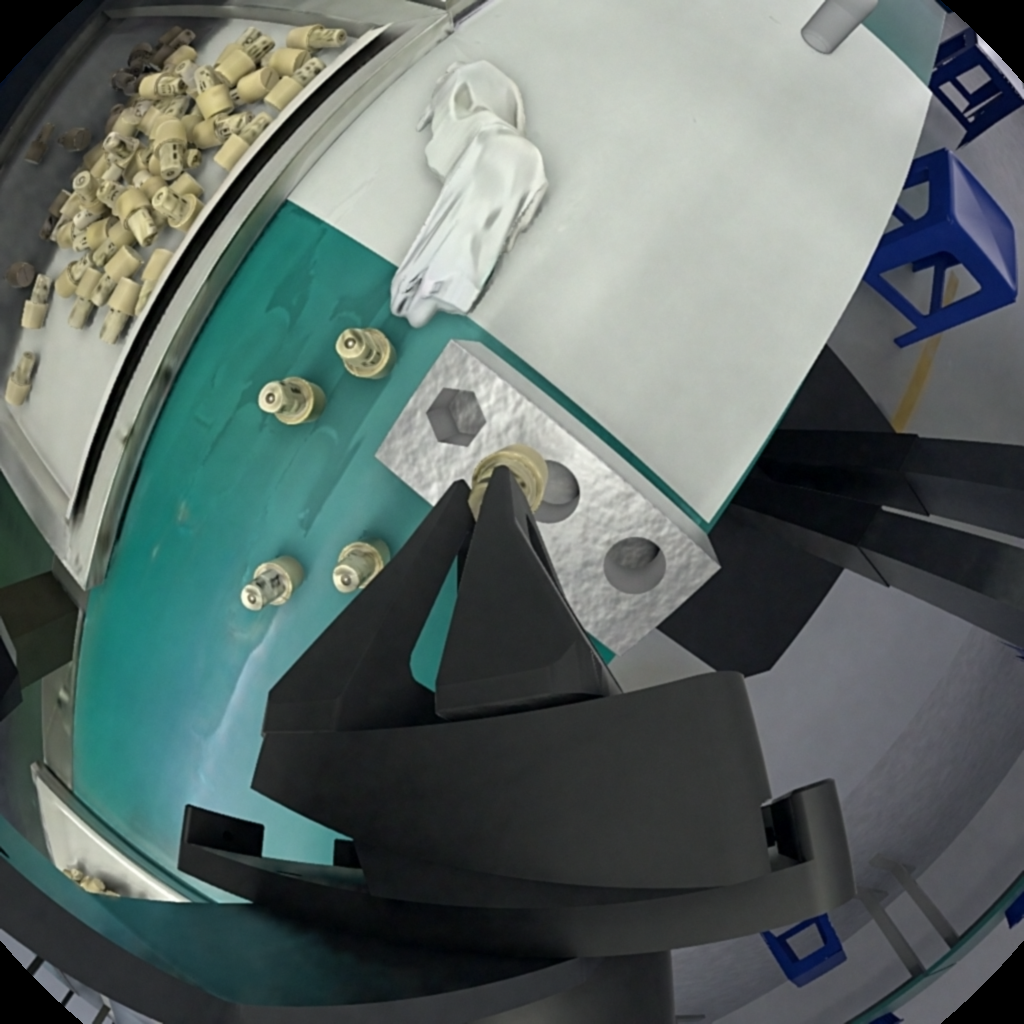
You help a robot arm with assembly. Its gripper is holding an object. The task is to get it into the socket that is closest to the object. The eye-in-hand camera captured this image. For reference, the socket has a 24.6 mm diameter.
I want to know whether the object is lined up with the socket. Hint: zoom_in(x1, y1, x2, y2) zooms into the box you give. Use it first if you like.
zoom_in(420, 360, 630, 570)
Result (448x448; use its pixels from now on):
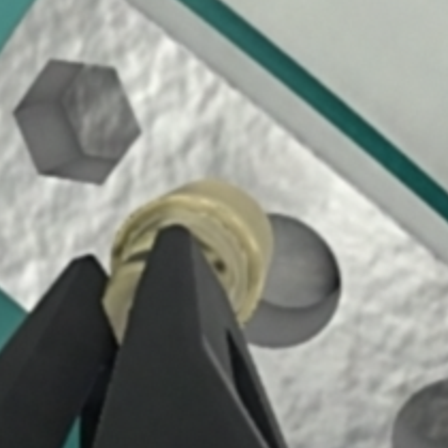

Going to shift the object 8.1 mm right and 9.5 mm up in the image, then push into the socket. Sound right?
Not yet. That move goes the wrong way. Move the object 8.1 mm right and 9.5 mm down in the image. Then push it straight in.
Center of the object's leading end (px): (212, 239)
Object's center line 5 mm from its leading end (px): (205, 247)
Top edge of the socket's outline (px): (272, 212)
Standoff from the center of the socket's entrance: 10.0 mm
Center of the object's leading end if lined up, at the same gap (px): (261, 299)
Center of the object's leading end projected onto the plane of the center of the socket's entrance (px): (224, 225)
